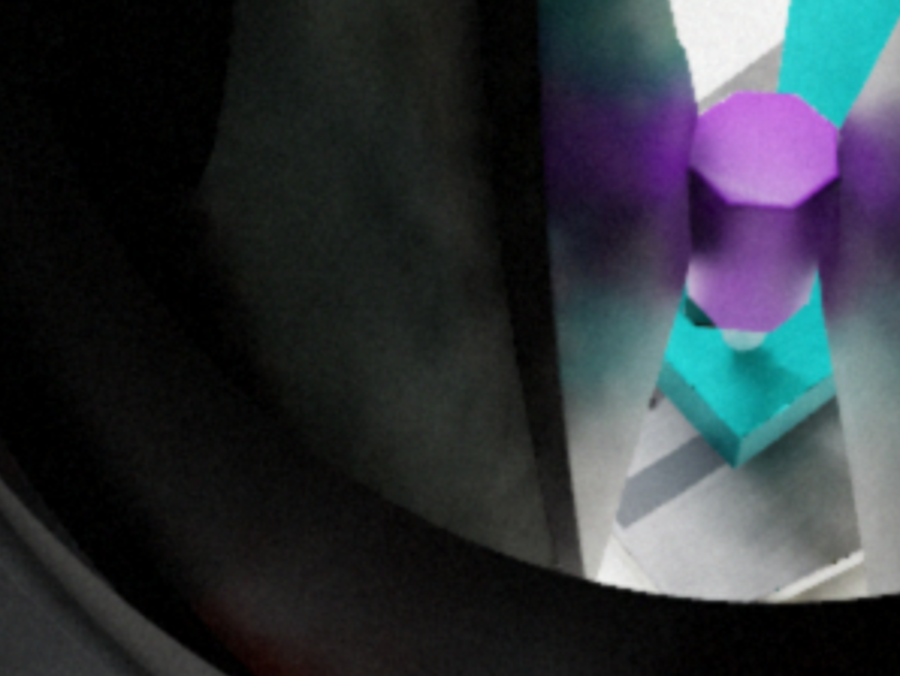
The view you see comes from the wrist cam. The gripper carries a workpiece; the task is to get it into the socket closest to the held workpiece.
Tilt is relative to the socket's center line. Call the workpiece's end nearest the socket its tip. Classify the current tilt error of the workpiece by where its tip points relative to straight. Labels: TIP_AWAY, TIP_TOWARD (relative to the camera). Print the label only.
TIP_AWAY

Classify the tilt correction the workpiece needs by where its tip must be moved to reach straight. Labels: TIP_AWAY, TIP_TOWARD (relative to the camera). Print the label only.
TIP_TOWARD

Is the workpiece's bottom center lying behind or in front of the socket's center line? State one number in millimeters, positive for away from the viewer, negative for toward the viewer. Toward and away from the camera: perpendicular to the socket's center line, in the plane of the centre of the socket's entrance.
-8.8

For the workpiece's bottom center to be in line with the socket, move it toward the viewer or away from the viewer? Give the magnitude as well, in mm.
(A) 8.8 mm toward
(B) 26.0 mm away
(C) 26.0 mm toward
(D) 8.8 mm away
D
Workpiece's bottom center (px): [742, 338]
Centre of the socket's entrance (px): [708, 304]
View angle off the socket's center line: 37°
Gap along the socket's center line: 2.6 mm
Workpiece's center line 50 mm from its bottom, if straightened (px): [777, 122]
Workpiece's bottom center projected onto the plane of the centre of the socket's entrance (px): [740, 346]
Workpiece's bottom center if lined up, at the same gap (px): [709, 296]
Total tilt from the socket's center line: 12°
